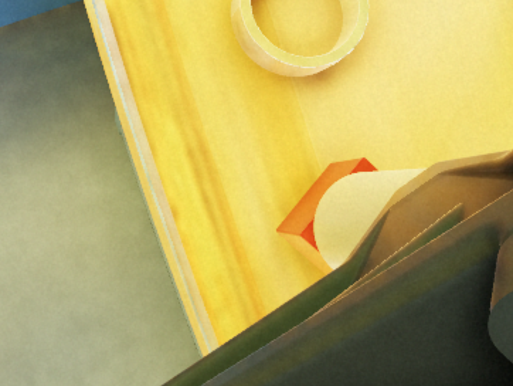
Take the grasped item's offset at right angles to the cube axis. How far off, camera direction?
2.9 mm too close to the camera.

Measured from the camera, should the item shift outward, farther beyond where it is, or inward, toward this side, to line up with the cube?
Outward

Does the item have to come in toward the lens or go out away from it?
out

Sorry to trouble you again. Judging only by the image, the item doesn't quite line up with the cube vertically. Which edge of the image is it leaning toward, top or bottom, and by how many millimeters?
Top, 0.8 mm

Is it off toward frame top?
Yes

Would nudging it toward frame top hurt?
Yes
